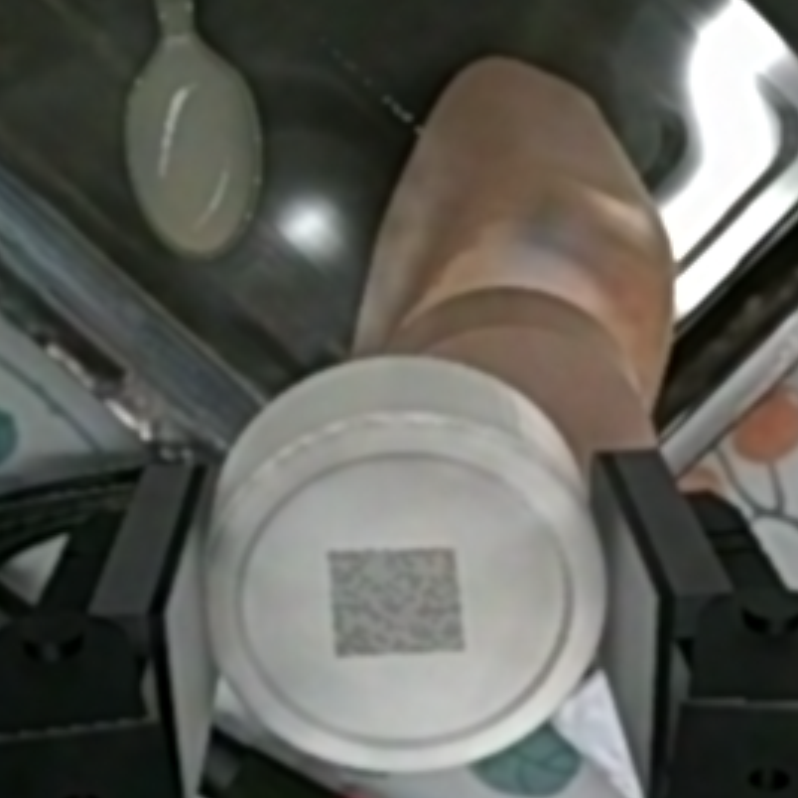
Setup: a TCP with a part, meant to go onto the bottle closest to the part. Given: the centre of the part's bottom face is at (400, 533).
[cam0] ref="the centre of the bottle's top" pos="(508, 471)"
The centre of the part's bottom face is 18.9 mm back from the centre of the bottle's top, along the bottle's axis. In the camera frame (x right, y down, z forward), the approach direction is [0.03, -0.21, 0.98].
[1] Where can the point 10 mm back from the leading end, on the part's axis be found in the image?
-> (402, 573)
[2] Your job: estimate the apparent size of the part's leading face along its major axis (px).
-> 375
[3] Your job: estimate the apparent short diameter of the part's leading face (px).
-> 336
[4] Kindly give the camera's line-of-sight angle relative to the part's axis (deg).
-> 24.8
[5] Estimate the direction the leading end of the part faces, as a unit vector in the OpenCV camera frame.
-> [-0.03, -0.21, 0.98]
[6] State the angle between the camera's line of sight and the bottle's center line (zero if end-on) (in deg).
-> 22.4
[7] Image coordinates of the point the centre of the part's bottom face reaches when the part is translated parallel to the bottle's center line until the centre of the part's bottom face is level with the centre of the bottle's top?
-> (405, 468)
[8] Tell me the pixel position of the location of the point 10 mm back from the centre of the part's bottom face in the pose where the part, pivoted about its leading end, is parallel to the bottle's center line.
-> (396, 573)
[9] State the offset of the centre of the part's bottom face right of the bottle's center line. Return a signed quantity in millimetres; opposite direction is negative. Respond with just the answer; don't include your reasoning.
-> -12.5
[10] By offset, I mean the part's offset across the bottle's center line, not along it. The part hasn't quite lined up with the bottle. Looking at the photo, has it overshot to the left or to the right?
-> It has overshot to the left.
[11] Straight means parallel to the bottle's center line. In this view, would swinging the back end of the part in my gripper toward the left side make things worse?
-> No
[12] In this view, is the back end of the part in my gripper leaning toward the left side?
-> No
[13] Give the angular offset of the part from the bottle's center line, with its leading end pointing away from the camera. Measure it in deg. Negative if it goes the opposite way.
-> -0.1
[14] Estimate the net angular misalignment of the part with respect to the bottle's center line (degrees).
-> 3.5
